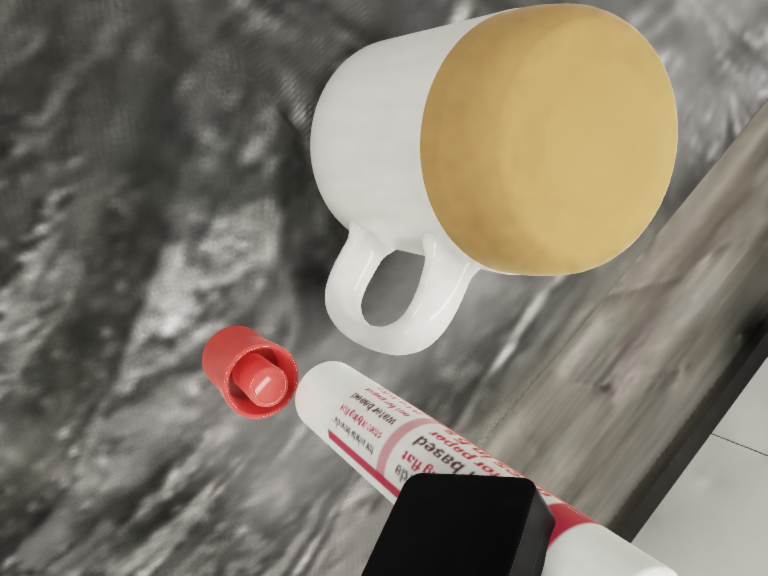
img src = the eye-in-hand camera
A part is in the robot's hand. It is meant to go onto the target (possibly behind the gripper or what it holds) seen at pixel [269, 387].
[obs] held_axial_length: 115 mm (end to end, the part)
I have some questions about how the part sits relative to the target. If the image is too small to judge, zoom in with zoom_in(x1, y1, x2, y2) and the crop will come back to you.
zoom_in(180, 290, 430, 540)
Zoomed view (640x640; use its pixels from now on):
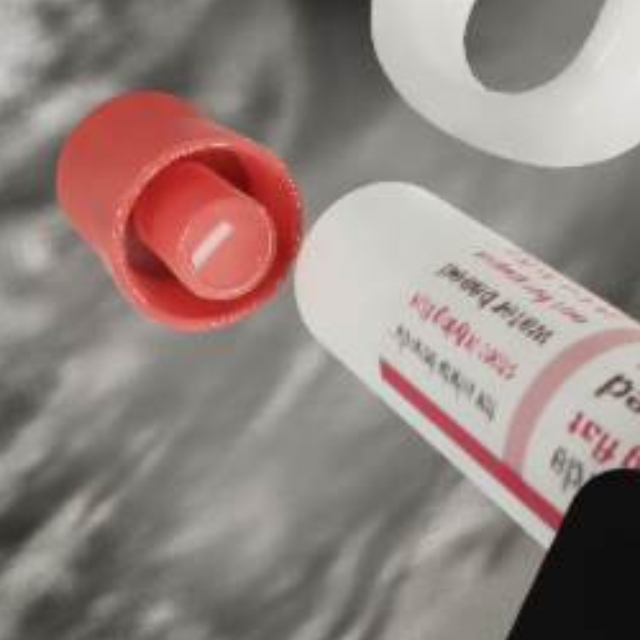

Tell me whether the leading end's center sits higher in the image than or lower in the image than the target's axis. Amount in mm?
Lower, 3.5 mm

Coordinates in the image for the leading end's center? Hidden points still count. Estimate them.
x=376, y=267

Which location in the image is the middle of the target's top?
x=228, y=250

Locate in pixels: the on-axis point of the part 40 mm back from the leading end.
x=604, y=439

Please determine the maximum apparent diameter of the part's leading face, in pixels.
185 px

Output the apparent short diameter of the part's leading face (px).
154 px

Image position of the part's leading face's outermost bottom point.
x=378, y=352

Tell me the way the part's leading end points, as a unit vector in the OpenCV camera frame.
[-0.49, -0.18, 0.85]

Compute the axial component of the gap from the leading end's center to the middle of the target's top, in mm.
2.1 mm

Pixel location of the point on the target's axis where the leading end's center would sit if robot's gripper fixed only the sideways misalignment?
x=236, y=257

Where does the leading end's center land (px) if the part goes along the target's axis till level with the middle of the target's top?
x=367, y=260
